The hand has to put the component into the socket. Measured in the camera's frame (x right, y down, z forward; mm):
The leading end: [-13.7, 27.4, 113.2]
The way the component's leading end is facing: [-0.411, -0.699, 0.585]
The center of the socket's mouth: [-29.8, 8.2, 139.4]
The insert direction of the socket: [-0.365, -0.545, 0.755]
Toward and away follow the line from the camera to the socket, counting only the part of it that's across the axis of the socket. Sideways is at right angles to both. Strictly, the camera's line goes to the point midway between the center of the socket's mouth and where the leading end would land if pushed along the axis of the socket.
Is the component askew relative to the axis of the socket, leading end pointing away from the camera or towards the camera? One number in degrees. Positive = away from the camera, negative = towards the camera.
-13
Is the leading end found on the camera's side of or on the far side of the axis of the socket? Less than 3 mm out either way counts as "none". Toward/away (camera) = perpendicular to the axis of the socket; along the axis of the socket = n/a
none
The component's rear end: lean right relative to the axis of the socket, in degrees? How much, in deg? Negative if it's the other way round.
1
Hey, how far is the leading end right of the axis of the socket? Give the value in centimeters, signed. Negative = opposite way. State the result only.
0.31
